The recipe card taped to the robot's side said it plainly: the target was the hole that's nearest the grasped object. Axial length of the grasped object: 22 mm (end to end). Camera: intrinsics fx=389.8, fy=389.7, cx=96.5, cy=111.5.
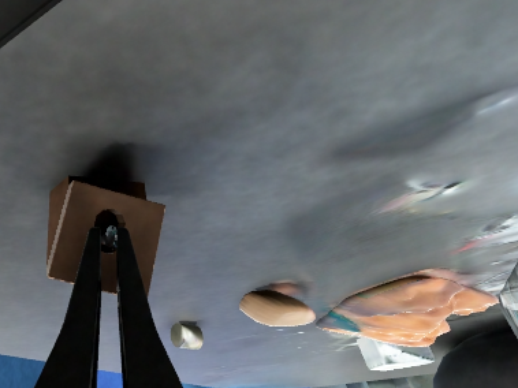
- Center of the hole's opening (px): (109, 224)
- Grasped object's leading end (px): (108, 243)
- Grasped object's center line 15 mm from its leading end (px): (110, 235)
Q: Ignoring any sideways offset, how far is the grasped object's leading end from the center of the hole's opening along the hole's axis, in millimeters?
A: Unclear when looking along the axis: about 0 to 12 mm. A look from the side would help.
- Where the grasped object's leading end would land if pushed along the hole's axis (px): (105, 242)
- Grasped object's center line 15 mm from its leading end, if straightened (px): (117, 246)
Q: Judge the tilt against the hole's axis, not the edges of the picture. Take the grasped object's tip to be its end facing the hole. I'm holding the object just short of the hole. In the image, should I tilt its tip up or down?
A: Up
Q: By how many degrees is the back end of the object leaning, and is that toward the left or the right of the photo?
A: 7.0°, toward the left.
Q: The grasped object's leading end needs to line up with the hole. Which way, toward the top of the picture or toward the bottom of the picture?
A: Up
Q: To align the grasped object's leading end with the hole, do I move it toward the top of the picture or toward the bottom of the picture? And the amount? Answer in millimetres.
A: 6.3 mm up
